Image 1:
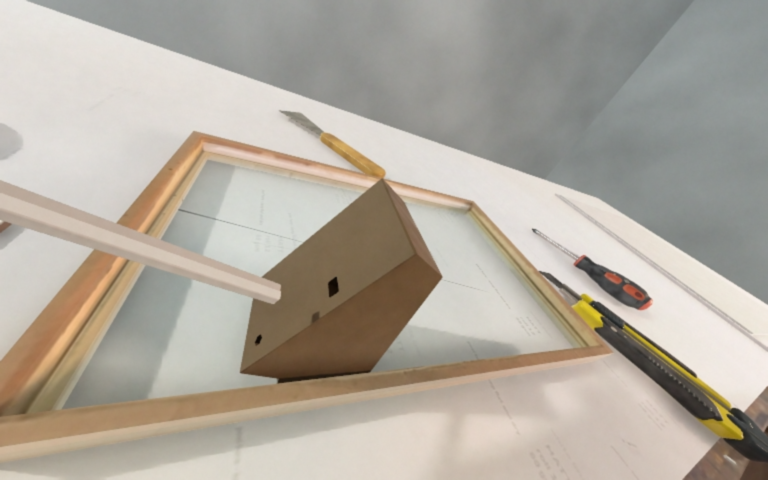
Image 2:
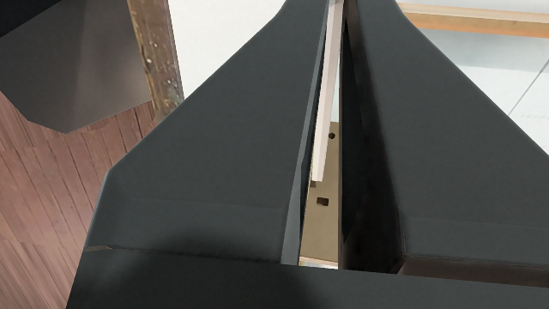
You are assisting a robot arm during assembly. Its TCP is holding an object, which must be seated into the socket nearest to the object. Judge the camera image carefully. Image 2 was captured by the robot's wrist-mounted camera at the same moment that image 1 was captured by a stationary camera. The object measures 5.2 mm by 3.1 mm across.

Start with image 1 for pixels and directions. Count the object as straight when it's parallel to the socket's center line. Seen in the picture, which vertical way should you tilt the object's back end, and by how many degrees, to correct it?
Up, 2.7°
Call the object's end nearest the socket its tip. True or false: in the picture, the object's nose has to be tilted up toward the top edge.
False
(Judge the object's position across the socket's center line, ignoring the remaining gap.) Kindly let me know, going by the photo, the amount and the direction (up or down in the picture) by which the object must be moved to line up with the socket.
Up, 8.4 mm
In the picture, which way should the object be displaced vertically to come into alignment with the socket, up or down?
Up
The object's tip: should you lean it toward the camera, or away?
away
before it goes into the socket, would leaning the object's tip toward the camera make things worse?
yes
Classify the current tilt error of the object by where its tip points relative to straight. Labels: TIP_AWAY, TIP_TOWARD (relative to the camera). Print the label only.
TIP_TOWARD
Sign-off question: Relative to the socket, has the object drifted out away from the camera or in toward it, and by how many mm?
Out away from the camera, 2.1 mm
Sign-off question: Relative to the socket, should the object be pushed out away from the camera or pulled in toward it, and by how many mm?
In toward the camera, 2.1 mm
